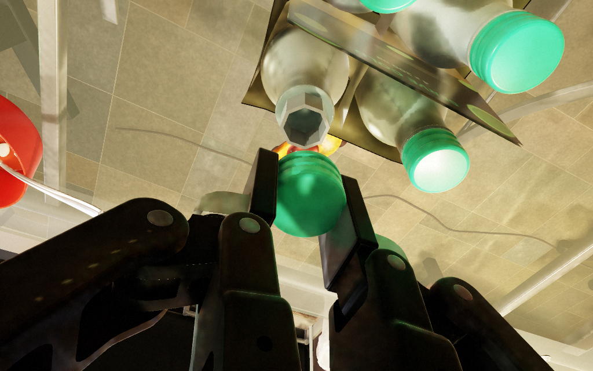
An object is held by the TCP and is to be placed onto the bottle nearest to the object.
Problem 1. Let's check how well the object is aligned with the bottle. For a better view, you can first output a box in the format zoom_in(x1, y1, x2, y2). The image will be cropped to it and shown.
zoom_in(200, 80, 390, 270)
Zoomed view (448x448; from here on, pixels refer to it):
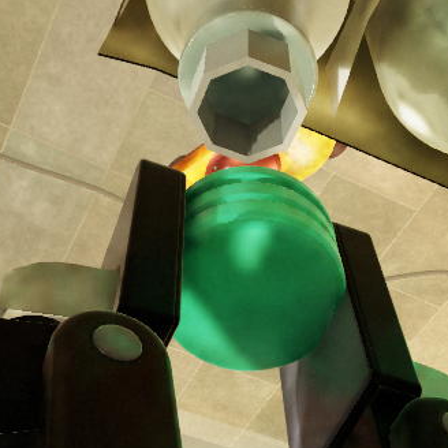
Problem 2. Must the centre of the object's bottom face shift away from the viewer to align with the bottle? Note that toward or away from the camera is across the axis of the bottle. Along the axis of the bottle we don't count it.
No
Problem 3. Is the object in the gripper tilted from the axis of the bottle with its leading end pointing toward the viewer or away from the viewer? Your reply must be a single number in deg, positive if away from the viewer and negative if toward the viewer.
+7
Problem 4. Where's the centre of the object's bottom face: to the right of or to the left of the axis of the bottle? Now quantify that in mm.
0.0 mm
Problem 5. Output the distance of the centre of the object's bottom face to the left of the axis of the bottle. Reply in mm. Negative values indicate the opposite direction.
0.0
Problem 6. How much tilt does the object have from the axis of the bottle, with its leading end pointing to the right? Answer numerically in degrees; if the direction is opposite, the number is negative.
-2
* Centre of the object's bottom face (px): (247, 242)
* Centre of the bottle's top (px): (247, 112)
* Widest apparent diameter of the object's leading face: 172 px
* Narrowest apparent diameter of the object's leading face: 148 px
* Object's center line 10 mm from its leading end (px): (250, 279)
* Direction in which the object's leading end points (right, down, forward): [-0.02, -0.51, 0.86]
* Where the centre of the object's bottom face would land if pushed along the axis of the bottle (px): (247, 147)
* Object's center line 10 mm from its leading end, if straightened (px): (247, 285)
